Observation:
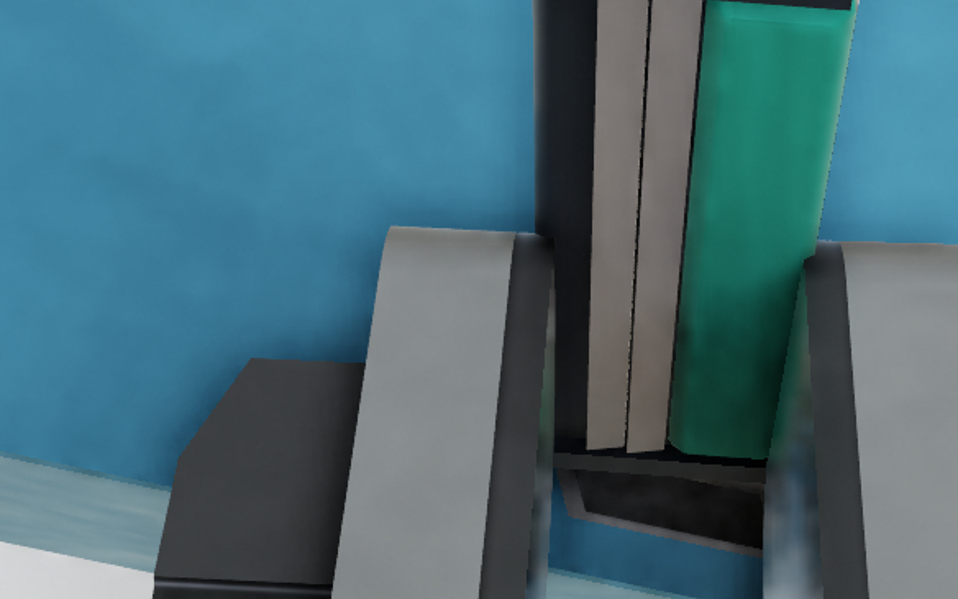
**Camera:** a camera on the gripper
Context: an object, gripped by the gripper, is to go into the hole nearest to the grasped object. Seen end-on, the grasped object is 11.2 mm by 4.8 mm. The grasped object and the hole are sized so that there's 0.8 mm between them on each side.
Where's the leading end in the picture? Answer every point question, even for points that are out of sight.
(659, 432)

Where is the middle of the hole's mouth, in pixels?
(709, 471)

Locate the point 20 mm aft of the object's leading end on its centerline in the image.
(677, 206)

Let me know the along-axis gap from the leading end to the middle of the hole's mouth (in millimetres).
5.0 mm

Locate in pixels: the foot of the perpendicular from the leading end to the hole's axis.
(729, 447)

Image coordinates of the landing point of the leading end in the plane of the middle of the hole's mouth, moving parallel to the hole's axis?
(642, 456)

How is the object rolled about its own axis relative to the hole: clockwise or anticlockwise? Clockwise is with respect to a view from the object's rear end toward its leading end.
Anticlockwise

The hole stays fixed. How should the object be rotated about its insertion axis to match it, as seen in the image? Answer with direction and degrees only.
clockwise 5 degrees

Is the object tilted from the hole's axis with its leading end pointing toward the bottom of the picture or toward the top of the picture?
Down

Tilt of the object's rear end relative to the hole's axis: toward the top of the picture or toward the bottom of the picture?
Up

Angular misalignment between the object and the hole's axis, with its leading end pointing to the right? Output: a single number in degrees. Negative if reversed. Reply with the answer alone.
+7

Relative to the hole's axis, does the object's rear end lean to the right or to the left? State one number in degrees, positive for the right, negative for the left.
-7

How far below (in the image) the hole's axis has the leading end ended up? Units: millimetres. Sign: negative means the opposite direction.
-0.6

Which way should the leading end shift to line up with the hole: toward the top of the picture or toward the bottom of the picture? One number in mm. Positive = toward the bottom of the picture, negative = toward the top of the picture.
+0.6
